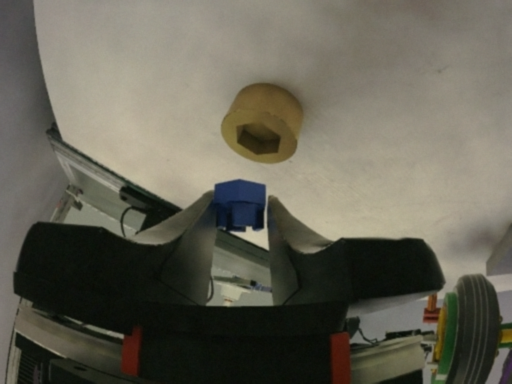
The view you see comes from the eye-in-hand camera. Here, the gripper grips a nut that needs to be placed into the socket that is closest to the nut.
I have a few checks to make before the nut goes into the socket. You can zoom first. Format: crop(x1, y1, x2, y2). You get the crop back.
crop(150, 60, 330, 240)
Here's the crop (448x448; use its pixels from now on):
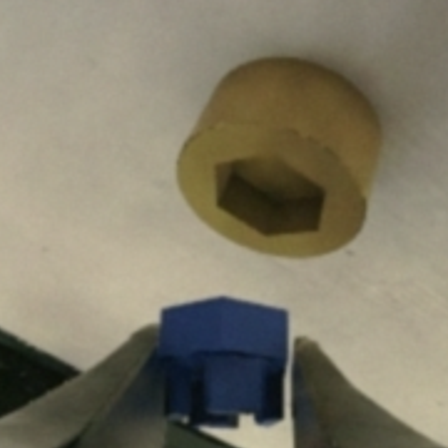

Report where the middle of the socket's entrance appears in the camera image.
(268, 198)

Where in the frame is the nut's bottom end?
(225, 320)

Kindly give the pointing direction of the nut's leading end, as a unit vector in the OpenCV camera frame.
[0.01, -0.95, 0.31]

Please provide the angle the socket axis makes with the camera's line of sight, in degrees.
50

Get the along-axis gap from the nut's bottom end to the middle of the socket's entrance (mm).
38

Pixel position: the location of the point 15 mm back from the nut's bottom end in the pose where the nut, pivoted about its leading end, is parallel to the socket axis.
(206, 375)

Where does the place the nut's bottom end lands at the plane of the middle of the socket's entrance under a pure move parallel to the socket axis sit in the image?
(268, 203)

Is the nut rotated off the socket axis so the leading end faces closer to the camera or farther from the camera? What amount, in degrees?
7 degrees closer

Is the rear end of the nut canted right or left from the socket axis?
right

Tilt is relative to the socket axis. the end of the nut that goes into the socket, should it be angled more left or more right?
right
